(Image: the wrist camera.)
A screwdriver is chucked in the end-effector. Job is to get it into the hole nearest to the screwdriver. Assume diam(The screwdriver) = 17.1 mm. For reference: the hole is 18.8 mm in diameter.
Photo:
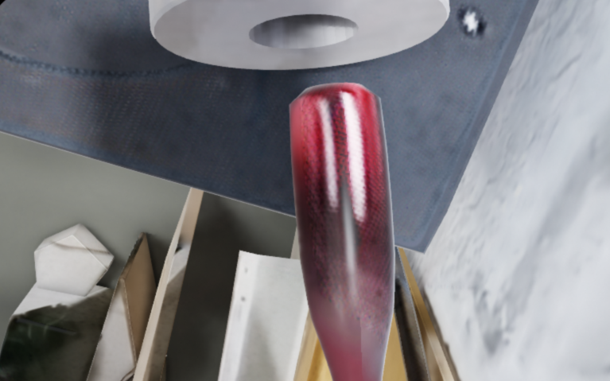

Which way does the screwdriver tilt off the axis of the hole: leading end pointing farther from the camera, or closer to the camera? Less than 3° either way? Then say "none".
none
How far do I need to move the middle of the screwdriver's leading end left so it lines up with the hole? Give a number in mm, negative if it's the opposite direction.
+4.5
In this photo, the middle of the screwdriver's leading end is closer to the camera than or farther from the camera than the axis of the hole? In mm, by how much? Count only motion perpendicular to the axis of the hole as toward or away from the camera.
5.1 mm farther
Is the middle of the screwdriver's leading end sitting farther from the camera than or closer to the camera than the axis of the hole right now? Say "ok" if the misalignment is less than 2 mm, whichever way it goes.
farther
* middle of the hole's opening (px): [303, 32]
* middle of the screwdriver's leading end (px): [334, 88]
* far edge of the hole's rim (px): [306, 48]
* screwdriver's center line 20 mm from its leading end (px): [342, 200]
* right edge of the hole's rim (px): [358, 28]
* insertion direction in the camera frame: [-0.09, -0.99, 0.08]
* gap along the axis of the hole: 9.0 mm
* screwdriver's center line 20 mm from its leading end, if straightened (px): [343, 199]
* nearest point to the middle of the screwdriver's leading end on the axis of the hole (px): [308, 84]
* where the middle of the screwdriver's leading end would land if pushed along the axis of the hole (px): [329, 39]
